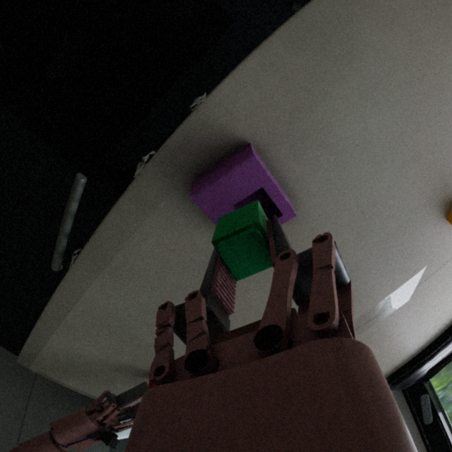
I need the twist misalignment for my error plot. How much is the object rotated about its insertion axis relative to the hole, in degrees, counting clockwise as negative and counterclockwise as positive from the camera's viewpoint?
-8°
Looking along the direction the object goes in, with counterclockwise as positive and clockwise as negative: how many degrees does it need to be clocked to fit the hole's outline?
8°
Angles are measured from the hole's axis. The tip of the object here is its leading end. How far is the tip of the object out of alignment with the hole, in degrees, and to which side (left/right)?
4 degrees, right
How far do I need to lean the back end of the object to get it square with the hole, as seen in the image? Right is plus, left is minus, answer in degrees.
4°
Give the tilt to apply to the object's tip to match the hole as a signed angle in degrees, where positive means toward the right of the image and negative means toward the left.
-4°
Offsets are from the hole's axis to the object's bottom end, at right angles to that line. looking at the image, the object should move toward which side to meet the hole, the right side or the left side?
the right side
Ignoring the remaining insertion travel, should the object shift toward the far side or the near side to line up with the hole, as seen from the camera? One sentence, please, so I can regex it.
It should shift toward the far side.
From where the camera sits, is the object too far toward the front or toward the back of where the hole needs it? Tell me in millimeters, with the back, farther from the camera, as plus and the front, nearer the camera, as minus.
-8.5 mm
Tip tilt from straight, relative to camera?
14° away from the camera.
